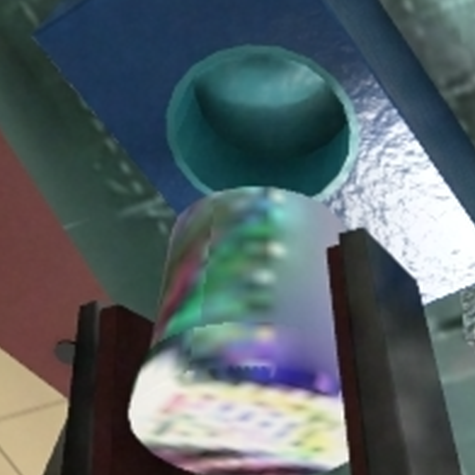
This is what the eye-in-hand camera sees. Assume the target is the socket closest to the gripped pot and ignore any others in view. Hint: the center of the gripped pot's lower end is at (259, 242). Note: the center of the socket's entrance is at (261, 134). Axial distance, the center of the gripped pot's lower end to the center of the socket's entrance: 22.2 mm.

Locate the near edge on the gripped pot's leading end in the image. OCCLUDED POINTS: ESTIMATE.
(278, 187)
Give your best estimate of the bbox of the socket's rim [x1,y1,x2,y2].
[174, 53, 349, 208]
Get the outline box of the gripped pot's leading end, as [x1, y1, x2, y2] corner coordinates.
[171, 187, 347, 291]
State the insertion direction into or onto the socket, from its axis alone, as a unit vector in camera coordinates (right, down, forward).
[0.13, -0.44, 0.89]
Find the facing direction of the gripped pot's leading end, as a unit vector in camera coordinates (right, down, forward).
[0.03, -0.70, 0.72]
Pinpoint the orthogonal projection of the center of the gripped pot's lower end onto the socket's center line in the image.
(242, 204)
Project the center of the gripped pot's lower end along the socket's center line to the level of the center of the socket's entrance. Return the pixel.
(276, 168)
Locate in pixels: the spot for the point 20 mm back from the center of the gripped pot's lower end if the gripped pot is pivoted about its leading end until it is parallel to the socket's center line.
(239, 329)
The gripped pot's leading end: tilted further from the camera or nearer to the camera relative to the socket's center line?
nearer
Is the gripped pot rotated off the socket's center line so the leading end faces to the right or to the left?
left
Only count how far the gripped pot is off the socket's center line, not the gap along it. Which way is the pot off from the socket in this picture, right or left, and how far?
Right, 4 mm
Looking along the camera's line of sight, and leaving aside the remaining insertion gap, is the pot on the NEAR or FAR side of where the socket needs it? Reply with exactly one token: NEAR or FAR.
FAR
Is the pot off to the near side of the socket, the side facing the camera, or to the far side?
far
